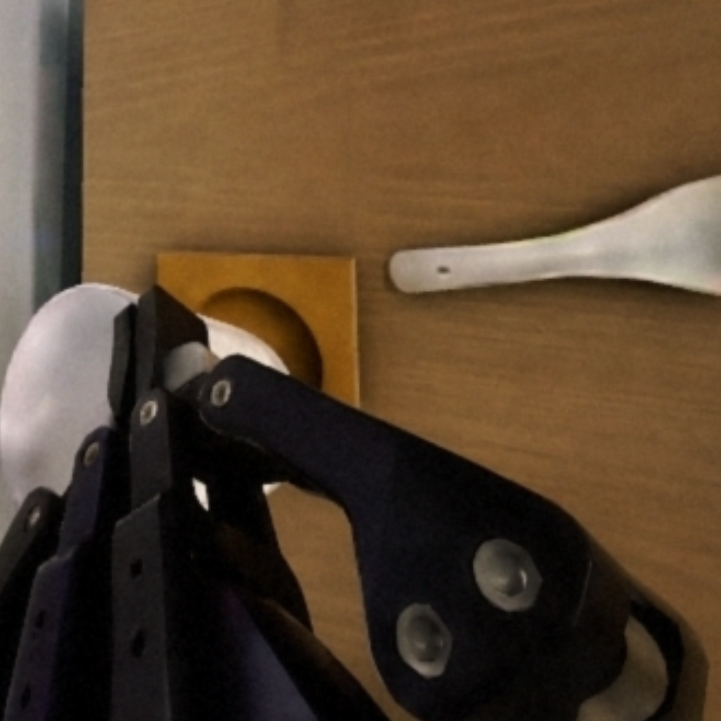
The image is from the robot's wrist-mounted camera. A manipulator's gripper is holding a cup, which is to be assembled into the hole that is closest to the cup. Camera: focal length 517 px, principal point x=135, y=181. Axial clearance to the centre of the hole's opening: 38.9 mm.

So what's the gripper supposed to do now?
Tilt the cup's tail end 14 degrees right and 17 degrees toward the bottom of the picture, pivoting on its leading end. Move the cup 1.4 mm left and 9.3 mm toward the top of the picture. Then slide it straight in.
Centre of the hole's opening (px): x=247, y=359
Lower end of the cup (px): x=225, y=409
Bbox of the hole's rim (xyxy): [181, 287, 323, 432]
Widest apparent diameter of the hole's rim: 156 px
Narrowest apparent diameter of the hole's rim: 130 px
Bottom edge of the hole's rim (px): x=248, y=432
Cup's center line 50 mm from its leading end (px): x=148, y=408
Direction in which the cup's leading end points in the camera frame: [0.63, 0.32, 0.71]
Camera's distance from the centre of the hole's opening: 26.3 cm
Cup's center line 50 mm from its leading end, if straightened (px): x=176, y=466
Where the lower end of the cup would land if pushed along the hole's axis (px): x=250, y=379
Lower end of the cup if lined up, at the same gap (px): x=221, y=385
